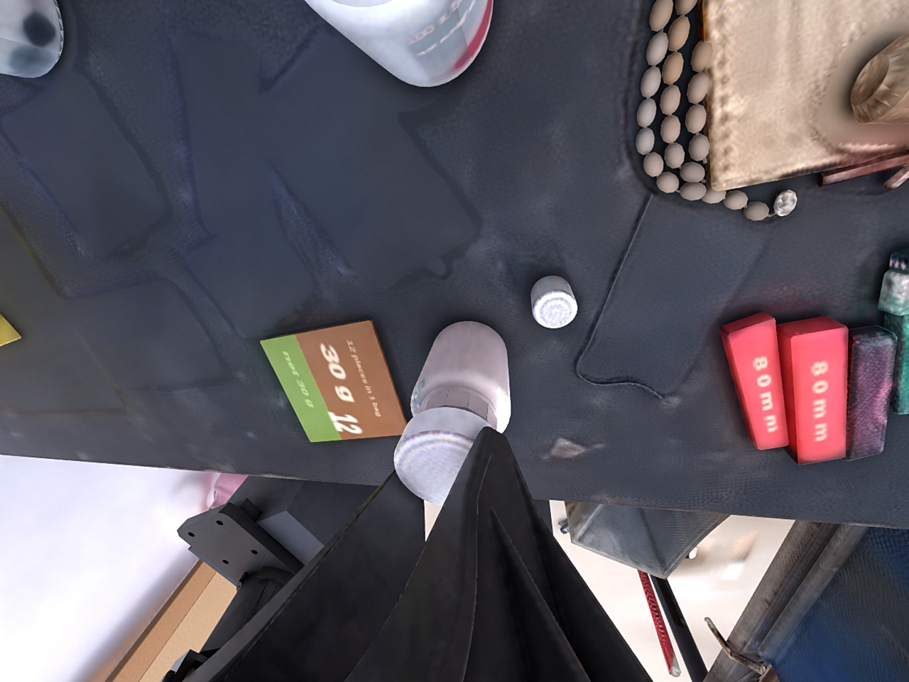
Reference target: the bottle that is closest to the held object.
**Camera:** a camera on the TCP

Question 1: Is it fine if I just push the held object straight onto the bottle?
No. Tilt the held object's tail end 2.3 degrees right, pivoting on its leading end. Then slide it straight on.
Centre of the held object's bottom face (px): [453, 444]
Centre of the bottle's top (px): [454, 439]
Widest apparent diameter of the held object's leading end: 102 px
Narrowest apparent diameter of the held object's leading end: 73 px
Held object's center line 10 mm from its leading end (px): [448, 465]
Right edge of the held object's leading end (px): [503, 457]
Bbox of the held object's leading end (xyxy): [404, 404, 504, 480]
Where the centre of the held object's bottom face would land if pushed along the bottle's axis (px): [454, 439]
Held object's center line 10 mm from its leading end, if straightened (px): [449, 465]
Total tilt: 2.6 degrees
